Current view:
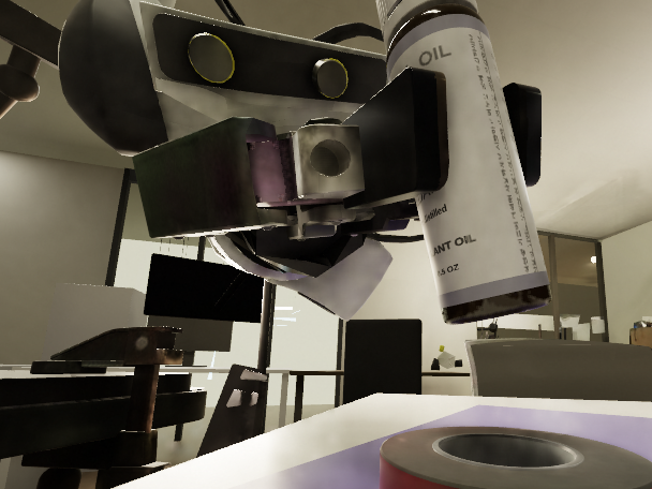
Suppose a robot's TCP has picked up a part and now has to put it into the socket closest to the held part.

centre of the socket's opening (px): (502, 447)
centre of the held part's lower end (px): (497, 315)
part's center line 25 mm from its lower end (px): (471, 204)
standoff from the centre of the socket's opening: 27.7 mm
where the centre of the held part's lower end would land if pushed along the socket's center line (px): (501, 448)
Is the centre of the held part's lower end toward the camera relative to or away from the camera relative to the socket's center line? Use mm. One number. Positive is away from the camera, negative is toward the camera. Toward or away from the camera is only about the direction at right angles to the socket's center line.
-0.9
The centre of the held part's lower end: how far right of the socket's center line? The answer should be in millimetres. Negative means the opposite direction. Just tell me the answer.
-0.2
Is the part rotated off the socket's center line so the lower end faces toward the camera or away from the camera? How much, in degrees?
away, 10°
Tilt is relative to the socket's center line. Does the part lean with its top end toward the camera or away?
toward
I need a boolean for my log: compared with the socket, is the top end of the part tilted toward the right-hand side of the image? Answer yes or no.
no
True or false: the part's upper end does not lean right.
true
